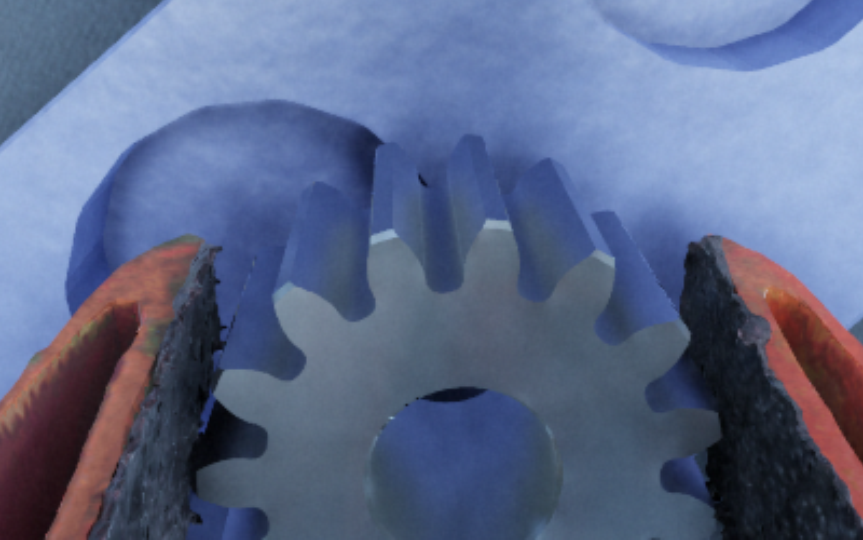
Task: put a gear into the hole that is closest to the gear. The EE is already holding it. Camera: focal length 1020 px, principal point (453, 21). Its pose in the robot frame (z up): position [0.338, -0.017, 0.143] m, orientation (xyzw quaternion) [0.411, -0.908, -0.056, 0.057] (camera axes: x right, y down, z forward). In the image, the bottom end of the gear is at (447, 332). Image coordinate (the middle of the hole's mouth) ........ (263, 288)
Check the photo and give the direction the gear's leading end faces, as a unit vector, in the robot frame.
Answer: [0.01, -0.01, -1.00]

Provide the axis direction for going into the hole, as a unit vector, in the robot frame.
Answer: [0.00, 0.00, -1.00]

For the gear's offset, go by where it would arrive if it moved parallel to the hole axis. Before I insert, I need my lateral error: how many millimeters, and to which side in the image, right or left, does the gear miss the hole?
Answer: 20.2 mm, right

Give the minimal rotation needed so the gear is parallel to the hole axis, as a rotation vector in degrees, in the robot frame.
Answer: [0, 0, 0]

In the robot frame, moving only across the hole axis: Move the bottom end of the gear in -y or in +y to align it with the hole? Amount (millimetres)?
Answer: +y, 15.2 mm
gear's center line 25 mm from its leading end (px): (463, 477)
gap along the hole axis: 11.9 mm
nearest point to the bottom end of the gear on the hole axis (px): (249, 336)
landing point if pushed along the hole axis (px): (442, 285)
